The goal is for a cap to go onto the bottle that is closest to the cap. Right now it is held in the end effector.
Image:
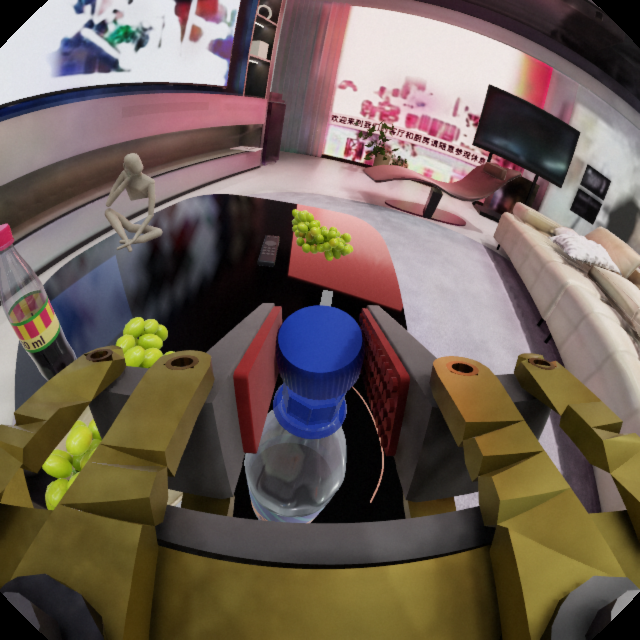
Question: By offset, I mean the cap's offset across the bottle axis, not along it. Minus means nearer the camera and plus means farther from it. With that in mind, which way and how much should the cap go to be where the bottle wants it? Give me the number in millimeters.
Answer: -1.7 mm
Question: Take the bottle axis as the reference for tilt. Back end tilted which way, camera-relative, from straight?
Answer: Toward the camera.
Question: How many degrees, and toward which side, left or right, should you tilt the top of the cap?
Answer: 7 degrees, right
